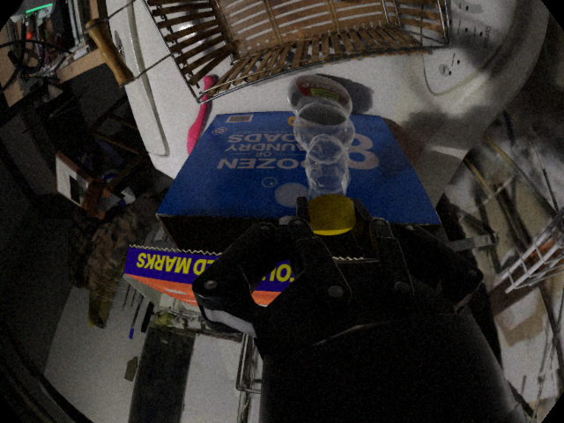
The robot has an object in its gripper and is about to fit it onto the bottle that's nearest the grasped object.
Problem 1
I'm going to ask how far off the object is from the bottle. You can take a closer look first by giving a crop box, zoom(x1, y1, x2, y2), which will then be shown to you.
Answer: zoom(260, 160, 360, 260)
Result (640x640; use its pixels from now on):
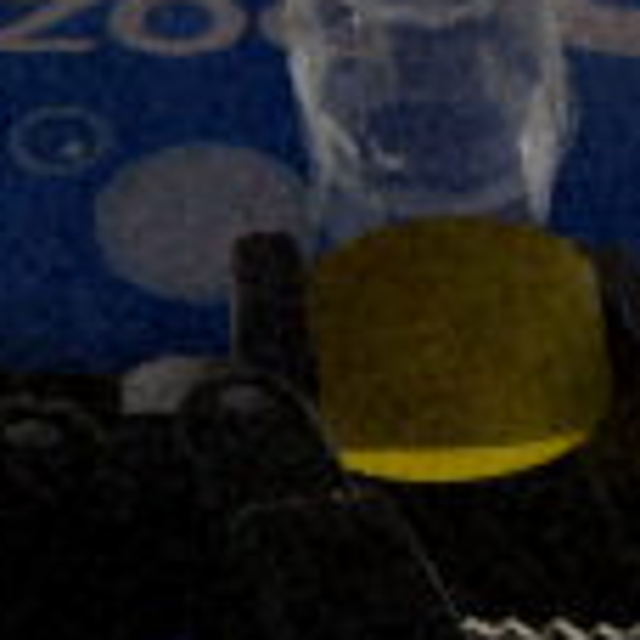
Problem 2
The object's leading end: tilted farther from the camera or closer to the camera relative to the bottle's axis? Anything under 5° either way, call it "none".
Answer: Closer
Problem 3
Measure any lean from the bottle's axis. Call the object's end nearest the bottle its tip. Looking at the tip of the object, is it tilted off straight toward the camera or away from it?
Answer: Toward
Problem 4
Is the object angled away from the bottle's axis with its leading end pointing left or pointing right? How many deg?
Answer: 1° left
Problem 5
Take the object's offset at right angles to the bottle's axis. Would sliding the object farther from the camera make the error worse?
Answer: Yes
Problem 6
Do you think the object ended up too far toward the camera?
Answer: No
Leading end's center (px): (442, 297)
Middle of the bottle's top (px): (434, 187)
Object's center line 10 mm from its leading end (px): (450, 377)
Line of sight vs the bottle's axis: 42°
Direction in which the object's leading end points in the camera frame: [0.01, -0.87, 0.49]
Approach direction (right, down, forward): [0.08, -0.74, 0.67]
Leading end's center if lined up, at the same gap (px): (441, 278)
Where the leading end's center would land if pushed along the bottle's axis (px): (434, 206)
